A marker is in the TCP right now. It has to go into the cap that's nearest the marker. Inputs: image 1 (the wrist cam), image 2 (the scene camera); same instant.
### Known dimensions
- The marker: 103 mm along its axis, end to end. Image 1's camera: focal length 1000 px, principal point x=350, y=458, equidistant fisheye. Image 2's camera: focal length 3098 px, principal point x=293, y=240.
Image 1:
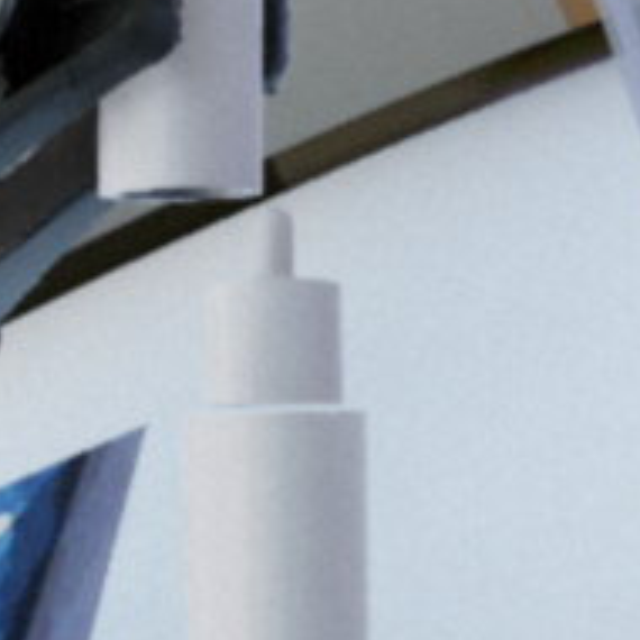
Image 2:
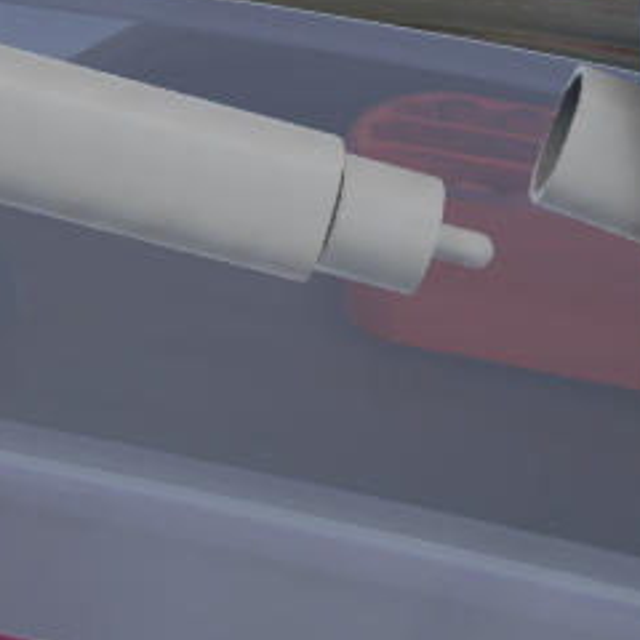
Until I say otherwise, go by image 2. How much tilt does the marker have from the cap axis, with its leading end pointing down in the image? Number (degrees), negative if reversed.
-5

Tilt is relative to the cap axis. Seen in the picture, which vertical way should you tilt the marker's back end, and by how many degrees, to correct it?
Up, 5°

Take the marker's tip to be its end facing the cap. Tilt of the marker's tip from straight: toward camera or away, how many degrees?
Away, 6°

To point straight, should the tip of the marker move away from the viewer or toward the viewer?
toward

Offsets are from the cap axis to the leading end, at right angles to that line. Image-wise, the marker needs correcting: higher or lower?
Higher

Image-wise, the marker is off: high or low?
Low

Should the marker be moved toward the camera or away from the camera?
away from the camera

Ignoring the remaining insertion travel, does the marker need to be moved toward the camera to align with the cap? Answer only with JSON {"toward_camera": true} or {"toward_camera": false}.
{"toward_camera": false}

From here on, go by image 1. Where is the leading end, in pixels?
x=273, y=206

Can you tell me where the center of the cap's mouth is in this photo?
x=181, y=194

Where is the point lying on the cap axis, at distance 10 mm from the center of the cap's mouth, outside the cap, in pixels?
x=182, y=311

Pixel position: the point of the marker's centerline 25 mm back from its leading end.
x=277, y=536

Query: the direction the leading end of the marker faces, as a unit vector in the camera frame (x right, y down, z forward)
[-0.01, -1.00, -0.04]

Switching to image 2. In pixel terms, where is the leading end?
x=492, y=254

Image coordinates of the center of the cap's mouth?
x=558, y=133

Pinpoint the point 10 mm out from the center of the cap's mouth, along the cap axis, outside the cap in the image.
x=450, y=93

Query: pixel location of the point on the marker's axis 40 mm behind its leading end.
x=43, y=135

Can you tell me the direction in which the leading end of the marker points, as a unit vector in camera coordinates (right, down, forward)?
[0.95, 0.25, 0.18]

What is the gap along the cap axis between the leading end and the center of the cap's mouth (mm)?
1.8 mm

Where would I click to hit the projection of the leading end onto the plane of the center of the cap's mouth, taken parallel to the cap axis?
x=512, y=261

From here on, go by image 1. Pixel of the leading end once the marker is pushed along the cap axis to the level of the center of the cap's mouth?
x=273, y=182

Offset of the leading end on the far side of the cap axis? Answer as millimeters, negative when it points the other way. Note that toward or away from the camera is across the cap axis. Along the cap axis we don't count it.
-9.2

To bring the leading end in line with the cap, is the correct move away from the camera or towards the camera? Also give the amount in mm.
away, 9.2 mm
